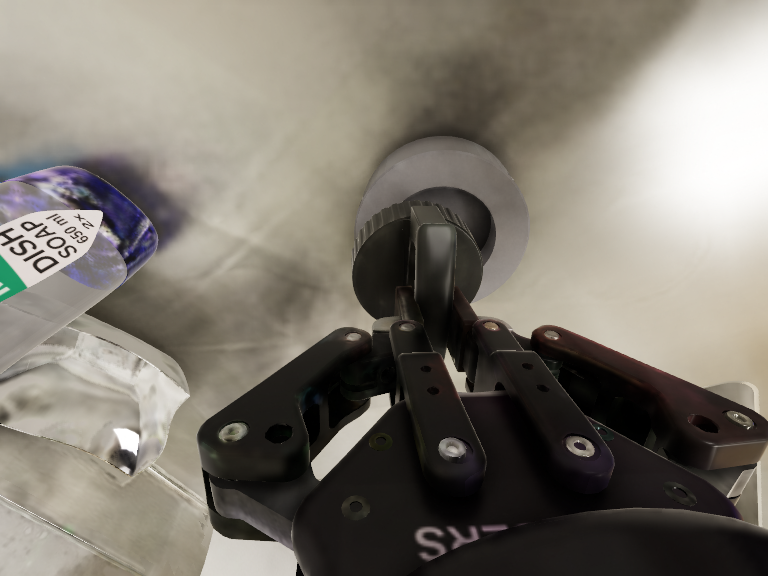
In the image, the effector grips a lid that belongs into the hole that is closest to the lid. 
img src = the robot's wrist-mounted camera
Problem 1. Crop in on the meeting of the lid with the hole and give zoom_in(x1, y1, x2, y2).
zoom_in(270, 120, 580, 430)
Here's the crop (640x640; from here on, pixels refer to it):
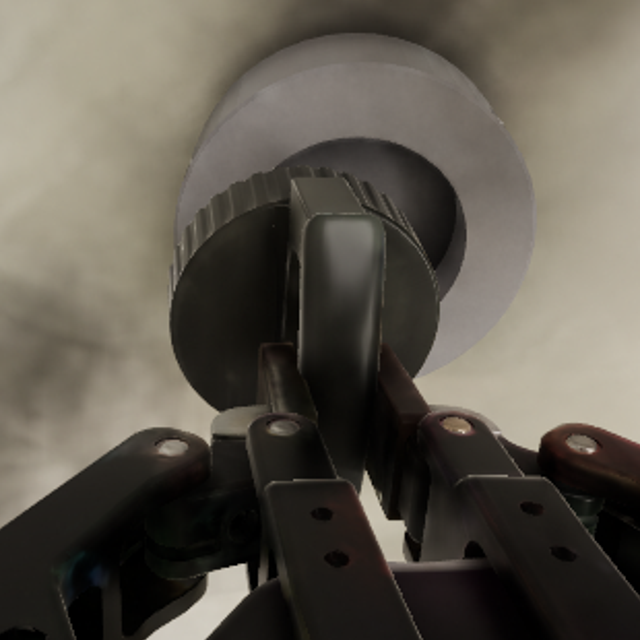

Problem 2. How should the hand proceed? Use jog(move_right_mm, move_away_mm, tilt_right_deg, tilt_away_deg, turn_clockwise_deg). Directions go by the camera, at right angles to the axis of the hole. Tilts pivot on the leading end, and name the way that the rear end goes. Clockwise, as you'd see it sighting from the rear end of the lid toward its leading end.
jog(16.7, 6.1, -8, 1, 0)

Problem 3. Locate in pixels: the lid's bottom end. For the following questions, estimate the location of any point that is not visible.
(294, 288)

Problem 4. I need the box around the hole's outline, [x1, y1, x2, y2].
[239, 138, 466, 341]

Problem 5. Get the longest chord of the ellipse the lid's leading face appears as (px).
255

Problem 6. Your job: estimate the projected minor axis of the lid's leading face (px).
225

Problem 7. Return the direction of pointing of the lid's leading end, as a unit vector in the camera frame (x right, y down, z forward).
[-0.06, -0.51, 0.86]

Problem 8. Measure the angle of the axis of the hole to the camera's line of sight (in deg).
26.1

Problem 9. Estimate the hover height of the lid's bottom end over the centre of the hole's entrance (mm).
35.3

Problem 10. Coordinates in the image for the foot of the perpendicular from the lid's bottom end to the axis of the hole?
(357, 304)

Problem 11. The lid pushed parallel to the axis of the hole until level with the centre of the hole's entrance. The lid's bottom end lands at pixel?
(296, 233)

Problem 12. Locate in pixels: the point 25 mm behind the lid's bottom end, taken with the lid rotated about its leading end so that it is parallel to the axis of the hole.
(293, 337)
